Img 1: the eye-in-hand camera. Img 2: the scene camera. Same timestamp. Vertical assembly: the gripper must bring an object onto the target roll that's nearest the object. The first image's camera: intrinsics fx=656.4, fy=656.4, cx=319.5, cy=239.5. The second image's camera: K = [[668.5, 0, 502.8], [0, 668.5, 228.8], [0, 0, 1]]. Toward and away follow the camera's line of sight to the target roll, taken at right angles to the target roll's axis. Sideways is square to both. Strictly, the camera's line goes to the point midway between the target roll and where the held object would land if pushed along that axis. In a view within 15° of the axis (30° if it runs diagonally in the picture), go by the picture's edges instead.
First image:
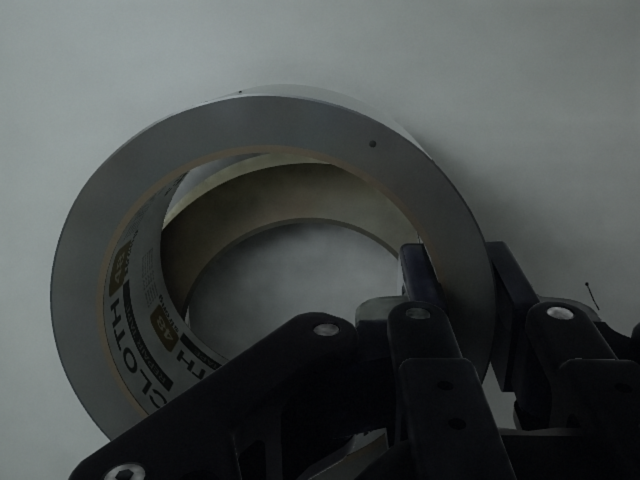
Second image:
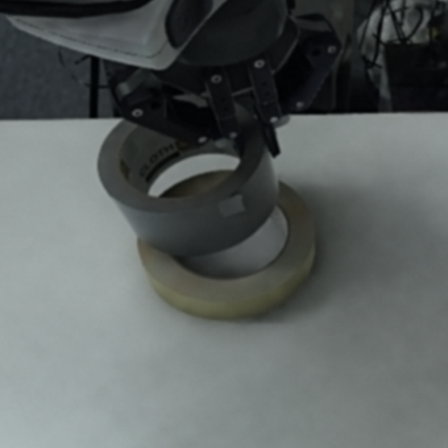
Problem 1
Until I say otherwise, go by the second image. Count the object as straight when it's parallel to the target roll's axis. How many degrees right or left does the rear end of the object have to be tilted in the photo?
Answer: 9° right.
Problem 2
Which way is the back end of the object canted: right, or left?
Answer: It's canted left.
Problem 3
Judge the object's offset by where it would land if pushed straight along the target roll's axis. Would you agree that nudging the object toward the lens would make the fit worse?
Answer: No
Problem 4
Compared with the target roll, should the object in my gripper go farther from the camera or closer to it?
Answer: It should go closer to the camera.
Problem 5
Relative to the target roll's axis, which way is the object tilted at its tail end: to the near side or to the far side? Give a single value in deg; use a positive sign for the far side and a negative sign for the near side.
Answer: 0
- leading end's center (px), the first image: [288, 258]
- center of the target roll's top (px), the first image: [306, 339]
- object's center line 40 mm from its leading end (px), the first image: [275, 307]
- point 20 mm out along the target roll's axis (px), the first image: [312, 368]
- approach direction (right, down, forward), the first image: [-0.12, -0.29, 0.95]
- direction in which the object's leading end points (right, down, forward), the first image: [0.03, -0.27, 0.96]
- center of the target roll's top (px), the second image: [229, 231]
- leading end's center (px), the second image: [204, 195]
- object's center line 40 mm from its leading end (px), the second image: [187, 159]
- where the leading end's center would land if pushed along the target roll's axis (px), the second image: [206, 202]
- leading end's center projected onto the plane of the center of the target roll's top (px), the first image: [286, 250]
